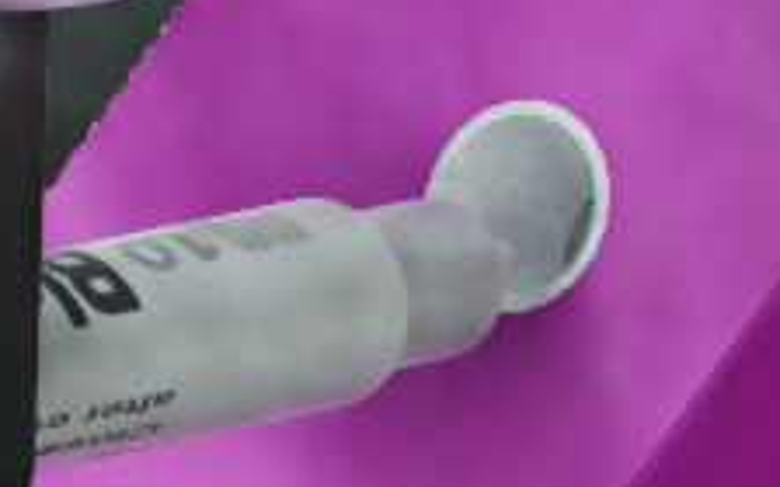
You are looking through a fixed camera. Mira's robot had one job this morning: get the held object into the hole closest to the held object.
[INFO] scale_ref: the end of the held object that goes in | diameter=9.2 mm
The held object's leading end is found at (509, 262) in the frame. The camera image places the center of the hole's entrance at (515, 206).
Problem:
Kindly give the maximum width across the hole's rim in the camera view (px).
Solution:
187 px

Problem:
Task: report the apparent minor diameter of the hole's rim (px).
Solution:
155 px

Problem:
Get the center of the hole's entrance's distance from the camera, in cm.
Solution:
48.6 cm

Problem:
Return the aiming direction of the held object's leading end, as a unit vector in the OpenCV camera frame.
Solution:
[0.66, -0.11, 0.74]

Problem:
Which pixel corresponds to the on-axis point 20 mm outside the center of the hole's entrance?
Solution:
(329, 139)

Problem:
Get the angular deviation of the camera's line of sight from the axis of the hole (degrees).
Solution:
34°

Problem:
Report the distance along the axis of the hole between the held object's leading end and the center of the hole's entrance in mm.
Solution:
2.2 mm

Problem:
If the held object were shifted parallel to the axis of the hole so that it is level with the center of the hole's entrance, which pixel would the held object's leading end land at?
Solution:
(529, 269)

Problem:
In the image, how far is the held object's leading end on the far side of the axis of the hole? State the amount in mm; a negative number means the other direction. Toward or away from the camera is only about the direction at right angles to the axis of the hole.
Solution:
-2.4

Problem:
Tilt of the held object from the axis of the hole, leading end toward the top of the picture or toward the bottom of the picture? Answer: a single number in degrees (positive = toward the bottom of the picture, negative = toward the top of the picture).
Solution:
-18

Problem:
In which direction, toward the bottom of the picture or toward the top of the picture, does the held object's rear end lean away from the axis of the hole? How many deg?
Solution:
down, 18°

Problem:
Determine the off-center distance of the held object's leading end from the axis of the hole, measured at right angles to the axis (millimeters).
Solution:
4.1 mm
